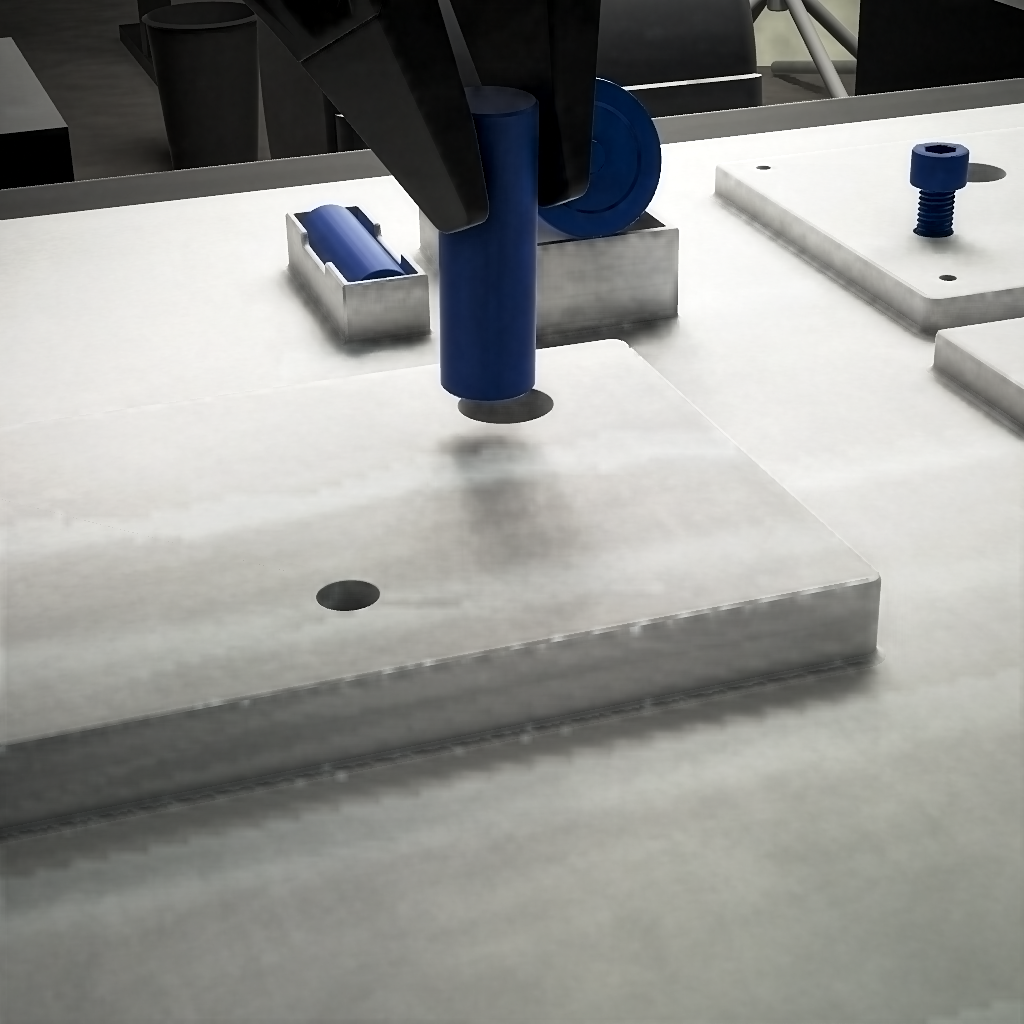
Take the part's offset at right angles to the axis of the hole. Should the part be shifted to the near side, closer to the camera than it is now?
No
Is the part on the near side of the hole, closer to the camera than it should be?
Yes
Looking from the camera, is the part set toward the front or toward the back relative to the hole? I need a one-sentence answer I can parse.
It is set toward the front.
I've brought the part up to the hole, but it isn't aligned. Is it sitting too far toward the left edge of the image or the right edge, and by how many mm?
The left edge, 3.0 mm
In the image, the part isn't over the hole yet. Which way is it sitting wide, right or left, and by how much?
Left, 3.0 mm
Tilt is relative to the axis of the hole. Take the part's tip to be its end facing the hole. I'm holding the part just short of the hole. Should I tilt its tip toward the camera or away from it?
Toward the camera.
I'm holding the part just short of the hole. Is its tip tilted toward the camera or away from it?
Away from the camera.
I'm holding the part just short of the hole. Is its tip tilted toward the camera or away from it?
Away from the camera.
